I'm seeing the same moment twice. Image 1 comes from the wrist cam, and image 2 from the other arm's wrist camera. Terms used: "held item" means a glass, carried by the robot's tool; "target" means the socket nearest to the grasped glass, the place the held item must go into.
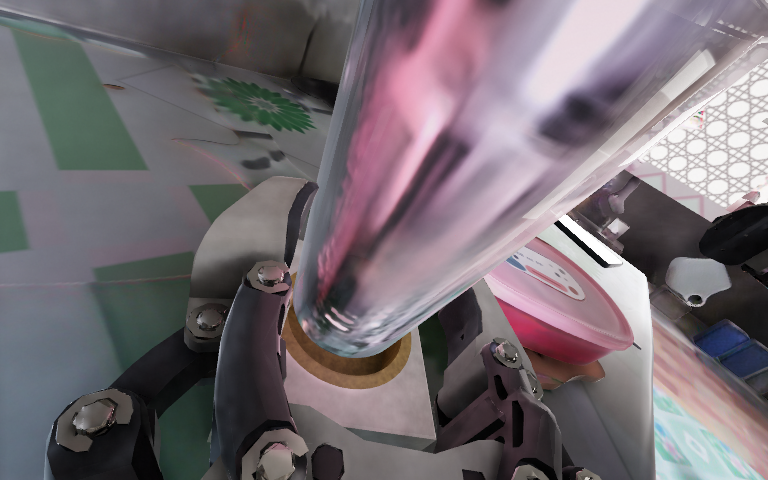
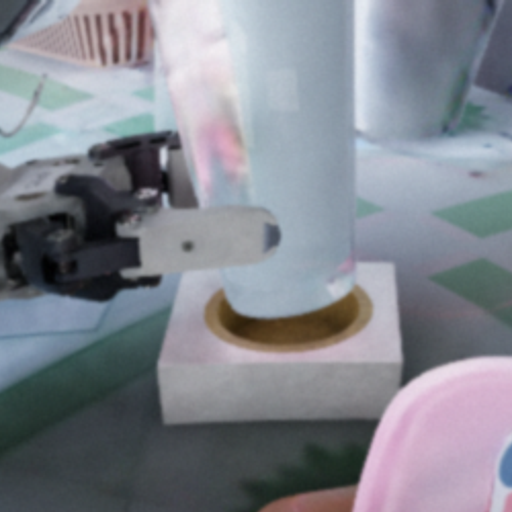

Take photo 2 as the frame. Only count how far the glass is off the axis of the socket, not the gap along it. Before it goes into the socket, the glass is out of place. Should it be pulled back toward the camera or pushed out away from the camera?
Pulled back

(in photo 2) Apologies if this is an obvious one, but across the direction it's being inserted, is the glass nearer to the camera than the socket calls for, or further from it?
further

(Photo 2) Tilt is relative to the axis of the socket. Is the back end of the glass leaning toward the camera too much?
No

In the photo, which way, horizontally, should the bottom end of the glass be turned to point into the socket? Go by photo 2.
Left

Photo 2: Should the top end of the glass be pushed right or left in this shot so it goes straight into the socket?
Right.

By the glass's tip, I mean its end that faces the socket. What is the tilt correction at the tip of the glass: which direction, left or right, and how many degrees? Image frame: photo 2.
Left, 9.6°

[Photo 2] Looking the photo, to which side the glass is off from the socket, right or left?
Right

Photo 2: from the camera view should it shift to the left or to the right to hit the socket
to the left

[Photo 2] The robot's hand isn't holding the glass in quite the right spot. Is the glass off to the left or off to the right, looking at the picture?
It's off to the right.
